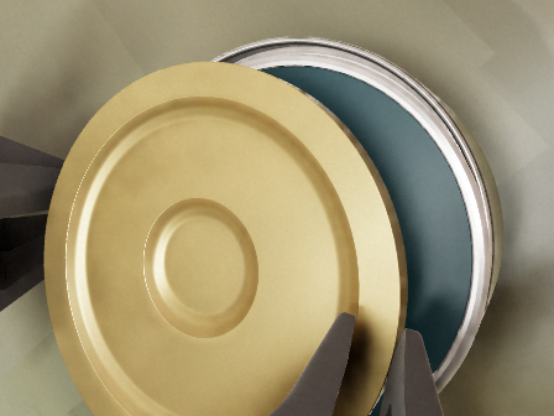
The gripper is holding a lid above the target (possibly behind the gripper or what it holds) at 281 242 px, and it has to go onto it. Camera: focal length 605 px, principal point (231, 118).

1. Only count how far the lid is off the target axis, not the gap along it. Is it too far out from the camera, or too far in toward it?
Too far out from the camera, 19.4 mm.
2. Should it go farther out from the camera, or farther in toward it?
Farther in toward the camera, 19.4 mm.
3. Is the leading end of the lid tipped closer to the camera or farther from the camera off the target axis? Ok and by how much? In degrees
Closer, 4 degrees
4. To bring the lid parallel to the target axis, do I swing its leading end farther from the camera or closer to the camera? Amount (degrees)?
Farther, 4 degrees
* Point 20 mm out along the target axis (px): (251, 249)
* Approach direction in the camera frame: [0.45, 0.09, 0.89]
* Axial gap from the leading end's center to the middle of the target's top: 8.3 mm
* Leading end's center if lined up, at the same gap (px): (269, 245)
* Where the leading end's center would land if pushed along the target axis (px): (223, 260)
